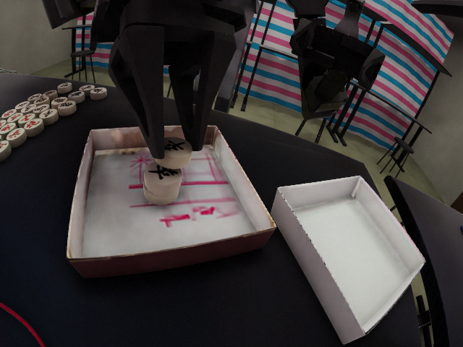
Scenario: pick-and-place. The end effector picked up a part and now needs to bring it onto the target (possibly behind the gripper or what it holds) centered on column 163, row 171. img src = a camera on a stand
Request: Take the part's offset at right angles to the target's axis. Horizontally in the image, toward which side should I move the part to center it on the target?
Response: The left.
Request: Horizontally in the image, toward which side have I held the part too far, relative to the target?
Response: The right.
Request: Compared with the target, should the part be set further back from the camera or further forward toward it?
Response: Further forward
